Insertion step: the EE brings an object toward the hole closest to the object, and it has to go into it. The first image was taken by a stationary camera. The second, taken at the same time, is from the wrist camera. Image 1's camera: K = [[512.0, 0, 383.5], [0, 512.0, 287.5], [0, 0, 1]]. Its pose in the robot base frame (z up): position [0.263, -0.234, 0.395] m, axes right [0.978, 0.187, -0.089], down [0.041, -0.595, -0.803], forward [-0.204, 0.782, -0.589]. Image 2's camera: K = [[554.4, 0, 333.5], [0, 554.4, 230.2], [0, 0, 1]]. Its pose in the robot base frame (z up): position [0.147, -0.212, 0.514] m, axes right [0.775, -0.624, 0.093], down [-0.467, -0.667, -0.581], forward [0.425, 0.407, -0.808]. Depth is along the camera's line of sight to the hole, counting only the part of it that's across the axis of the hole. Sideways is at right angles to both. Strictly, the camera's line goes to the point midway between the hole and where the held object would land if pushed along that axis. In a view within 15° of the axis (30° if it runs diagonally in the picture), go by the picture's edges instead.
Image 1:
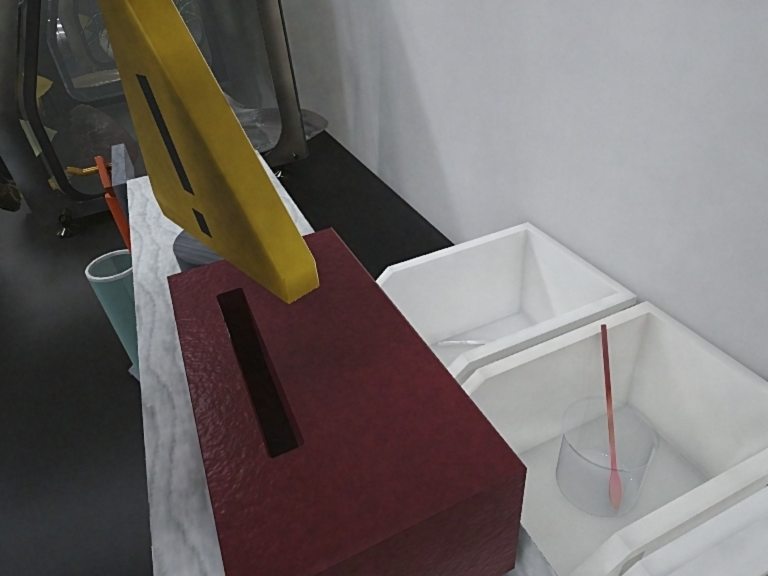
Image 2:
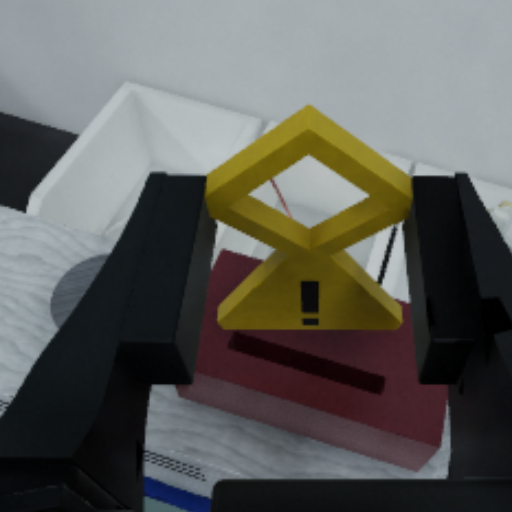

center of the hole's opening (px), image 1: [252, 356]
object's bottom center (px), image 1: [229, 246]
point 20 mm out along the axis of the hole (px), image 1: [231, 291]
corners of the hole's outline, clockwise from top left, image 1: [215, 295], [241, 287], [305, 444], [269, 459]
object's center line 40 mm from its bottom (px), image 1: [150, 44]
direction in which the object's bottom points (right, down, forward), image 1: [0.16, 0.81, 0.57]
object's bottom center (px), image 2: [310, 320]
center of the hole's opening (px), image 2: [306, 362]
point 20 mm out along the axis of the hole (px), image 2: [309, 341]
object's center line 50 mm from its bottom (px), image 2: [309, 245]
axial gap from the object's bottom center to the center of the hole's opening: 30.4 mm
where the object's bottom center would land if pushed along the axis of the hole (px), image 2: [305, 355]
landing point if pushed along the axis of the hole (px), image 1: [262, 350]
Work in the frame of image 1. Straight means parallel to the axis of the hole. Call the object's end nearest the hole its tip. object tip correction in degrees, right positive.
-4
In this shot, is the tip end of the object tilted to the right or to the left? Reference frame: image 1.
It's tilted to the right.
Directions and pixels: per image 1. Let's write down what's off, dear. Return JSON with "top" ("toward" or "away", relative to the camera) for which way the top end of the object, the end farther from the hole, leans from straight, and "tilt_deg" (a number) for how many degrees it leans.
{"top": "away", "tilt_deg": 3}
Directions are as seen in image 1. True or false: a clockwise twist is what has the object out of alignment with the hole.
False
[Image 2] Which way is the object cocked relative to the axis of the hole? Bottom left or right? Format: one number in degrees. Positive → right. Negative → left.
3
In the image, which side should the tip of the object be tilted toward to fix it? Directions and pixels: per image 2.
Left
